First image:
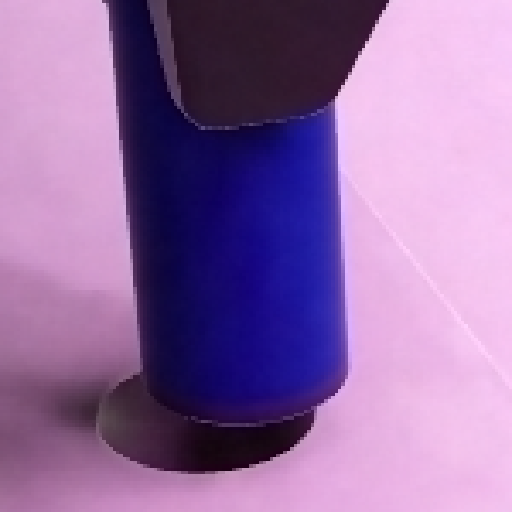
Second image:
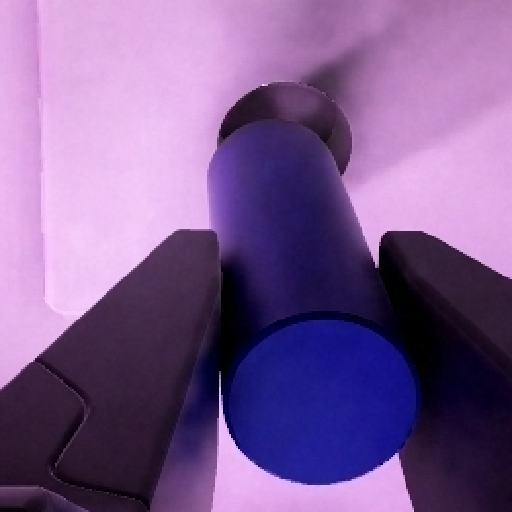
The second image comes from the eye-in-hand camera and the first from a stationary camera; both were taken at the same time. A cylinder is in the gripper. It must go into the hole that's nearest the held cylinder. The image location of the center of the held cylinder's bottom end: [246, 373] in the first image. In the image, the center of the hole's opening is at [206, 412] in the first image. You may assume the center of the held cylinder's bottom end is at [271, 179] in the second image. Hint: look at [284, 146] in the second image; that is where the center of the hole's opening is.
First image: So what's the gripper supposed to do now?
Shift the cylinder 3.3 mm left and 0.9 mm farther from the camera. Then push it straight in.
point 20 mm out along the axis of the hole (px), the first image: [192, 192]
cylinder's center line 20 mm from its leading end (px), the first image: [232, 149]
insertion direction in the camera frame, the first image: [-0.08, 0.83, 0.55]
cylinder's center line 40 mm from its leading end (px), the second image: [304, 347]
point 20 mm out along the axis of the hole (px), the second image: [300, 210]
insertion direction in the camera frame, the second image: [-0.01, -0.28, 0.96]
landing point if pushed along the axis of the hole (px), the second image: [269, 167]
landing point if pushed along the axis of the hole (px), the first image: [249, 416]
